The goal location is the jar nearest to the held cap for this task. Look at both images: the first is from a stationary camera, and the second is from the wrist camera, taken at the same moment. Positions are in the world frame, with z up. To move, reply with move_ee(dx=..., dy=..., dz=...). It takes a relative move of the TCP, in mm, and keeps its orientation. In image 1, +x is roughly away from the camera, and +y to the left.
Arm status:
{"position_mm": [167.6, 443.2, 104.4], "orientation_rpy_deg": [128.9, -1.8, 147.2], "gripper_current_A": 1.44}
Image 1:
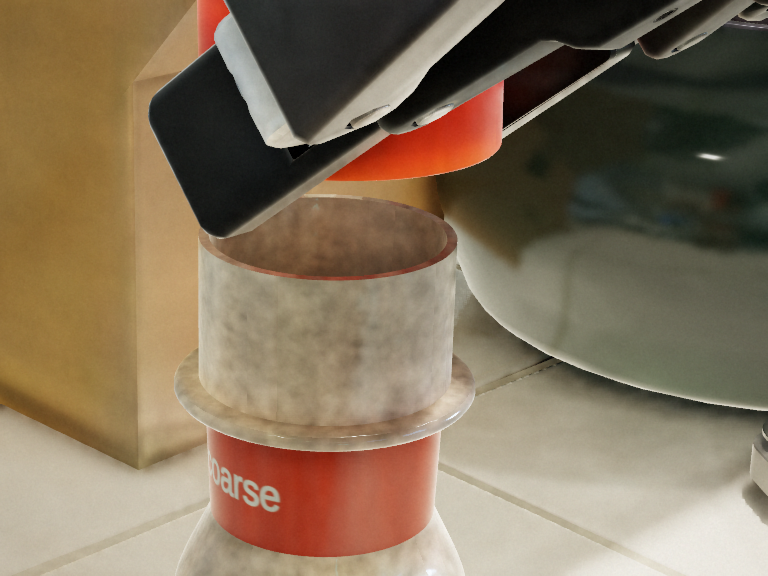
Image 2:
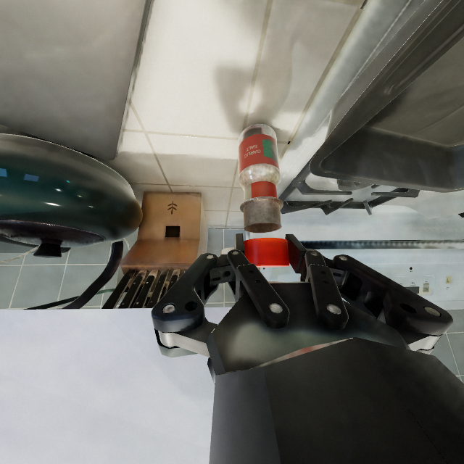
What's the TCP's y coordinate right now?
443.2
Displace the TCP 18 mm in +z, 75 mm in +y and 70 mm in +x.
move_ee(dx=70.0, dy=75.0, dz=18.0)
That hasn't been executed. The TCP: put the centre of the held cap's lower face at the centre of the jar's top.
move_ee(dx=2.1, dy=3.2, dz=-15.0)
